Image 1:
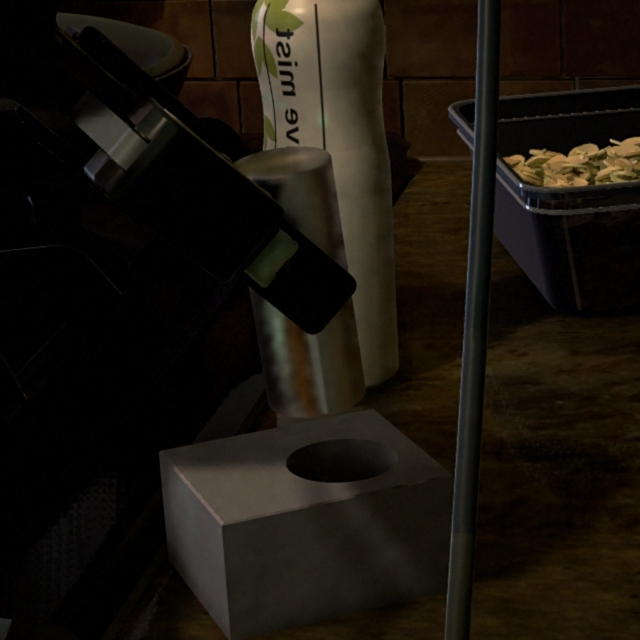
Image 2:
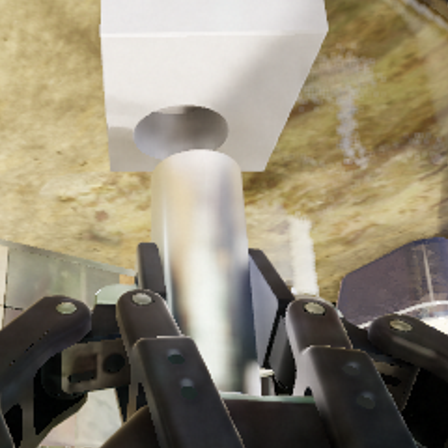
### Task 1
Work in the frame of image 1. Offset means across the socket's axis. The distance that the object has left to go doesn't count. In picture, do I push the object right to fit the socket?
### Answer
Yes

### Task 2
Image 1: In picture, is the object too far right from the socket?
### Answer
No

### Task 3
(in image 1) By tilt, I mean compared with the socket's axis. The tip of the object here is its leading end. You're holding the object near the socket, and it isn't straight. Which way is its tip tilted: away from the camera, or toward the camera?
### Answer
away

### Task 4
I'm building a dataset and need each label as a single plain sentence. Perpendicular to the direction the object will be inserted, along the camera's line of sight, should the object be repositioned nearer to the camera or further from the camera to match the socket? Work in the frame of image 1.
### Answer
It should be repositioned nearer to the camera.

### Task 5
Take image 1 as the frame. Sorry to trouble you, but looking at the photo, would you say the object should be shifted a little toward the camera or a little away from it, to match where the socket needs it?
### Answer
toward

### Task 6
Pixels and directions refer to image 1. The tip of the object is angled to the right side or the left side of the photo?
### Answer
It is angled to the right side.

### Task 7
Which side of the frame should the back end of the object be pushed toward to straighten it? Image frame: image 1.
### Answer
Right
